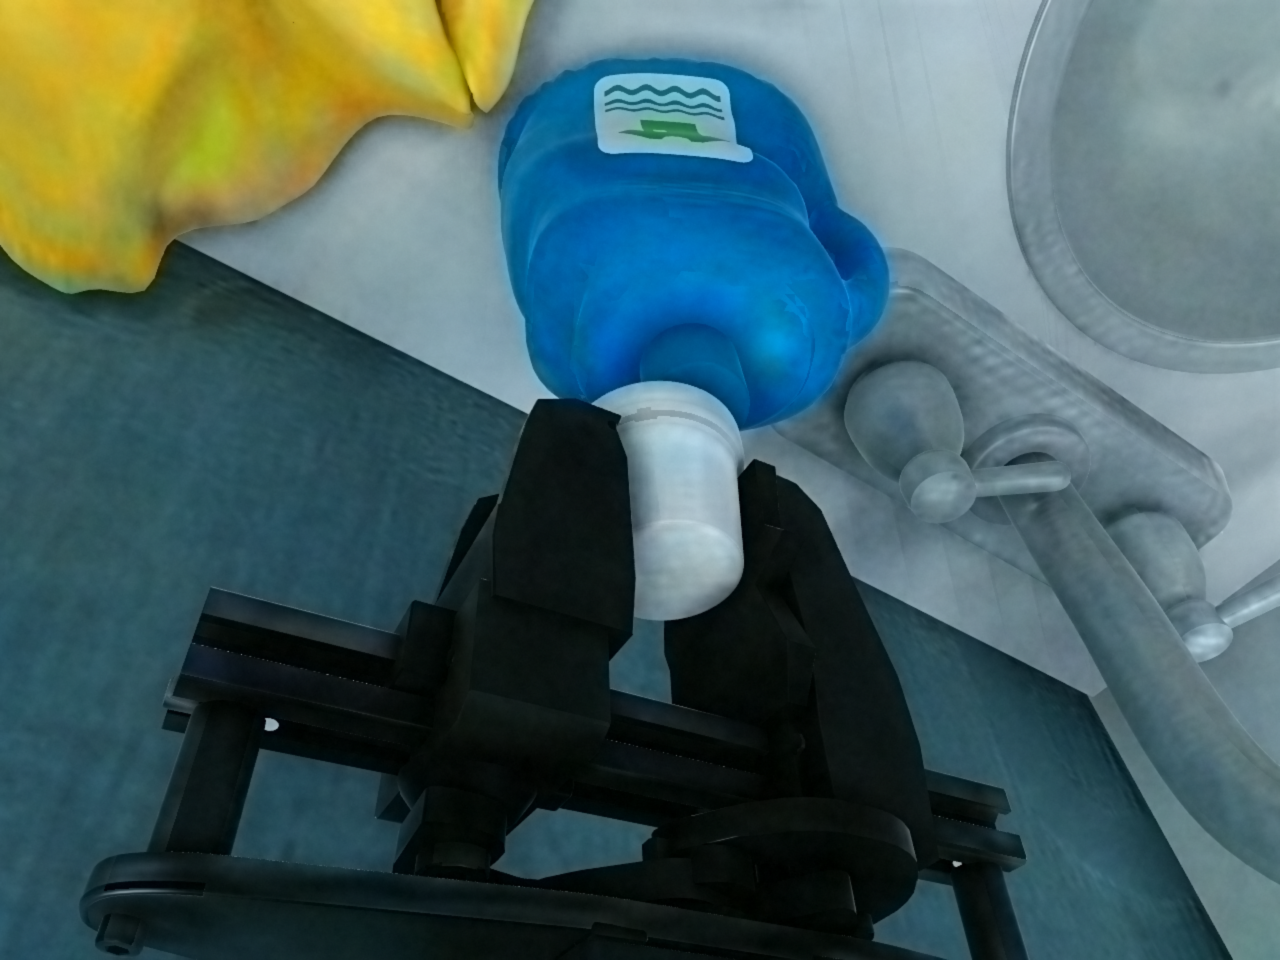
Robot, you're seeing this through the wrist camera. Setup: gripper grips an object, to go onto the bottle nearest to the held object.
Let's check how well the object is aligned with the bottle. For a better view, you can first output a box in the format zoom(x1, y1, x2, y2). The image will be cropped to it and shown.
zoom(520, 290, 850, 620)
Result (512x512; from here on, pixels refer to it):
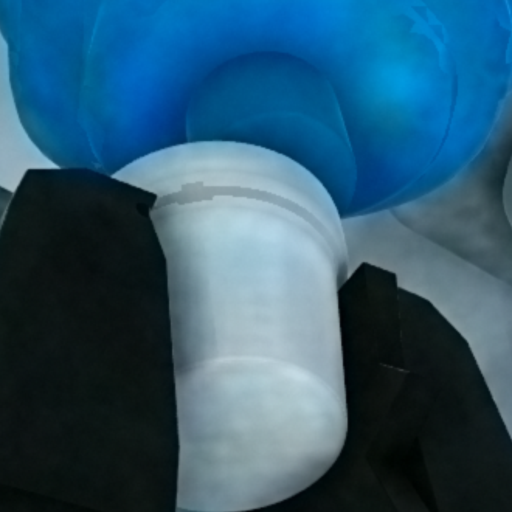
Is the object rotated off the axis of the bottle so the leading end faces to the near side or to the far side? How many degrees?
Near side, 7°
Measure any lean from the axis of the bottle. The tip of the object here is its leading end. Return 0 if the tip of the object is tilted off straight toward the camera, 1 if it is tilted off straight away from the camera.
0
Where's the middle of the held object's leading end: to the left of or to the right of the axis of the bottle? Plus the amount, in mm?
Left, 7 mm
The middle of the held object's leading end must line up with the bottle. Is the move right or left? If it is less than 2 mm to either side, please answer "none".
Right
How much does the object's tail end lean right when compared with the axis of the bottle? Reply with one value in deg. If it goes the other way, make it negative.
0
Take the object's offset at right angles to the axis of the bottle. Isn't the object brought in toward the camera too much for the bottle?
No
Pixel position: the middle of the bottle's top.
(276, 185)
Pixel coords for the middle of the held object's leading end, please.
(206, 245)
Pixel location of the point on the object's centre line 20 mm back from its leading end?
(227, 406)
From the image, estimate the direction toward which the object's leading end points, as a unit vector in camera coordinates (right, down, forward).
[-0.08, -0.69, 0.72]
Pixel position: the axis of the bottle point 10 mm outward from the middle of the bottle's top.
(287, 246)
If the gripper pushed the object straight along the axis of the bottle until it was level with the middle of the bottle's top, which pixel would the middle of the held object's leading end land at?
(203, 216)
